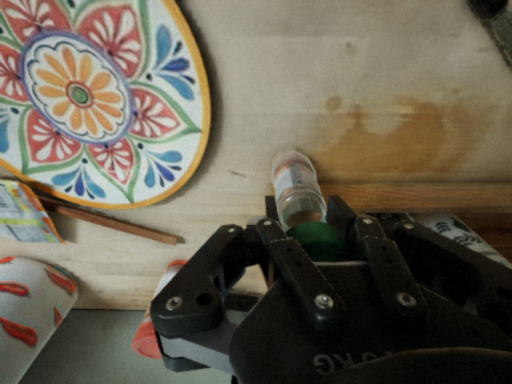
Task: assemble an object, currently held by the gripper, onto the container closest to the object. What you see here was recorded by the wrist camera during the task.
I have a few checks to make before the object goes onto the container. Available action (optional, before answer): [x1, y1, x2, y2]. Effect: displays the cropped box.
[220, 120, 390, 290]
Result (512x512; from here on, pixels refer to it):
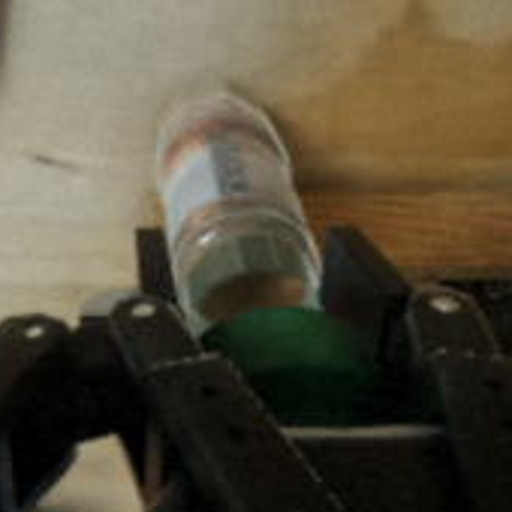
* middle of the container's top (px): x=256, y=321
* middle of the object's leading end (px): x=271, y=380
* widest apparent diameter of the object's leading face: 200 px
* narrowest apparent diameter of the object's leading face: 138 px
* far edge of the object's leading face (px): x=287, y=442
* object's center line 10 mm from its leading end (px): x=281, y=419
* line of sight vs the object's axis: 48°
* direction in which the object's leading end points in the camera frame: [0.01, -0.55, 0.84]
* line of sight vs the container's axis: 42°
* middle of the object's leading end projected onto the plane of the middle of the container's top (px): x=246, y=278

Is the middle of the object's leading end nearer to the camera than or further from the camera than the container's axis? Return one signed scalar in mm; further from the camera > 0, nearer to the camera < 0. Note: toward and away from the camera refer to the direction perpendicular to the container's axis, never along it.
-14.0

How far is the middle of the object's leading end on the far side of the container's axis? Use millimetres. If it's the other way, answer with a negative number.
-14.0

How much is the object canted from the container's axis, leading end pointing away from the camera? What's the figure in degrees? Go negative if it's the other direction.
-1

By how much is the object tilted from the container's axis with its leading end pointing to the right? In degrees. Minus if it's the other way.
0
